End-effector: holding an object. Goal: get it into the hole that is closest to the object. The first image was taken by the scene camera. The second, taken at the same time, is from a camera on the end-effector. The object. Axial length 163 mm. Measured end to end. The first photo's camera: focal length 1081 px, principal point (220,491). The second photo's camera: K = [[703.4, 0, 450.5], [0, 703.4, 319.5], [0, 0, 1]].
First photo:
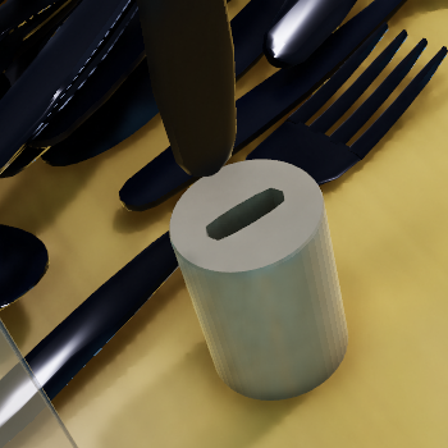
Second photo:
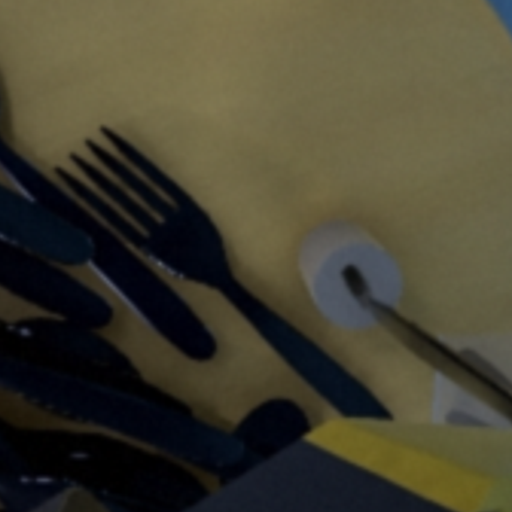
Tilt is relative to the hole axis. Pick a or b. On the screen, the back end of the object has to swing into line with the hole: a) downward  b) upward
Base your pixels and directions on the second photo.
a

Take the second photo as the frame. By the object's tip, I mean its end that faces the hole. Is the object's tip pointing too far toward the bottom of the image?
Yes

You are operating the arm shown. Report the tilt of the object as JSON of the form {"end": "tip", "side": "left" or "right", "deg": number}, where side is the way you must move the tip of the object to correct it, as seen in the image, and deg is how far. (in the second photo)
{"end": "tip", "side": "right", "deg": 5.7}

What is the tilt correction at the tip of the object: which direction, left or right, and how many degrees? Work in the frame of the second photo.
Right, 5.7°

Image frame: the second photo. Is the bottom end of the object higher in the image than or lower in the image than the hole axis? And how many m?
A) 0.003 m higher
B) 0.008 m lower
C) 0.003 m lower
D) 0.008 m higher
C

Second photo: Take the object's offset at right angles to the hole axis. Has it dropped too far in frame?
Yes

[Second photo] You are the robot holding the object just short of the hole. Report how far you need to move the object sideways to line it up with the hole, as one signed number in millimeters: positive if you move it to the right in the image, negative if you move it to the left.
-2 mm

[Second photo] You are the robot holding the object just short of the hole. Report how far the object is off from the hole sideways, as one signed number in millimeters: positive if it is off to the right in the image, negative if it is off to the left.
+2 mm
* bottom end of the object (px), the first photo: (211,168)
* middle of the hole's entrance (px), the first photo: (245,213)
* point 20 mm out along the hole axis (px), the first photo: (220,120)
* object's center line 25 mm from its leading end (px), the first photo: (185,43)
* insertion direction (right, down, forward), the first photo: [0.21, 0.52, 0.83]
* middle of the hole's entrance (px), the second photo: (358,287)
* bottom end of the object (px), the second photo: (374,310)
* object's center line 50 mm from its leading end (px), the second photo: (442,361)
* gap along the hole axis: 0.013 m
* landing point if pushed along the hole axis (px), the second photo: (365,297)
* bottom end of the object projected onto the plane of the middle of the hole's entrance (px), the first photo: (227,225)

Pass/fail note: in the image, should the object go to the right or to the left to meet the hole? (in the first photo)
To the right

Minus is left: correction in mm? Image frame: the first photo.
3 mm
